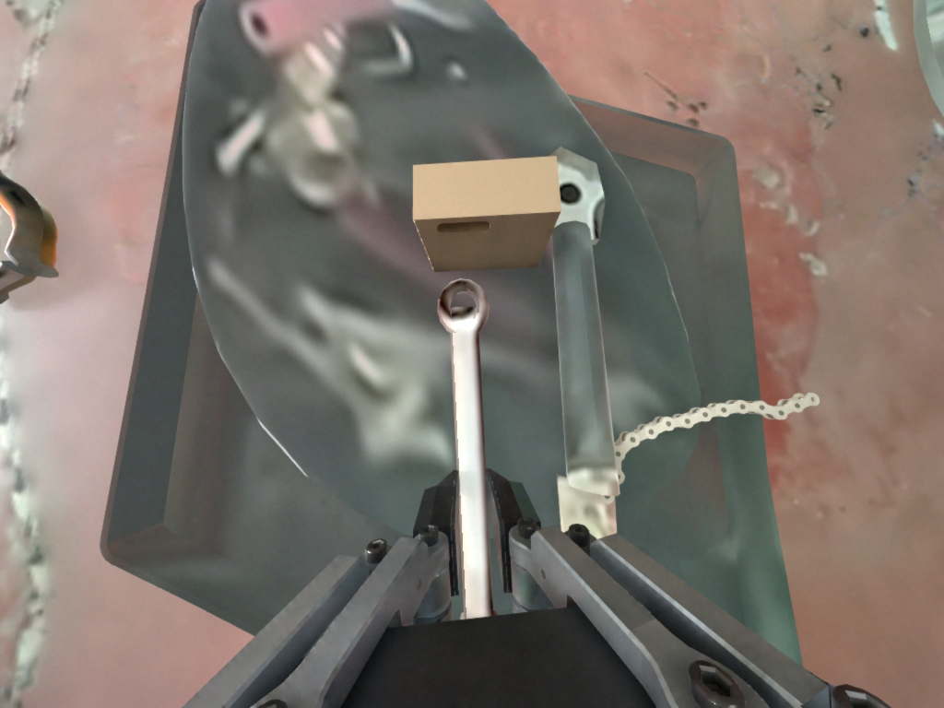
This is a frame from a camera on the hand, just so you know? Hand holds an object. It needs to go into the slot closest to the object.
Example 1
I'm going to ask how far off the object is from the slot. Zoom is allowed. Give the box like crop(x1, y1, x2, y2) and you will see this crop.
crop(310, 190, 660, 540)
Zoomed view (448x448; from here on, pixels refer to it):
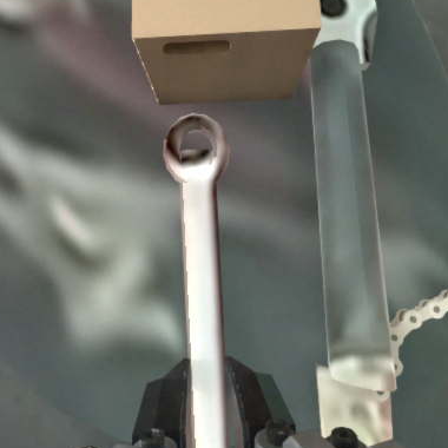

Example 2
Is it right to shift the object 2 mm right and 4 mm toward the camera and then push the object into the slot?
Not yet. Tilt the object's tail end 8.5° toward the camera, pivoting on its leading end. Then make that move, and slide it straight in.

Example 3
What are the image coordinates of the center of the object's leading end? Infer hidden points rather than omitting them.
[193, 113]

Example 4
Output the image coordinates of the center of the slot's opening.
[196, 47]

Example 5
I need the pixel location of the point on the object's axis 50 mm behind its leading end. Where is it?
[199, 239]

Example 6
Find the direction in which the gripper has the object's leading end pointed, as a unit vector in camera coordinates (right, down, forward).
[-0.05, -1.00, 0.01]

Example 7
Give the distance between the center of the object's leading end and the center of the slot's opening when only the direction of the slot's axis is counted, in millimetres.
26 mm

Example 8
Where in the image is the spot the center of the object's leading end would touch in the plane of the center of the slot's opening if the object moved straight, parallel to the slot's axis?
[192, 53]

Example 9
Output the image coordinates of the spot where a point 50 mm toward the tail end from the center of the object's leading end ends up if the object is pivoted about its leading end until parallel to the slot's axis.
[197, 239]
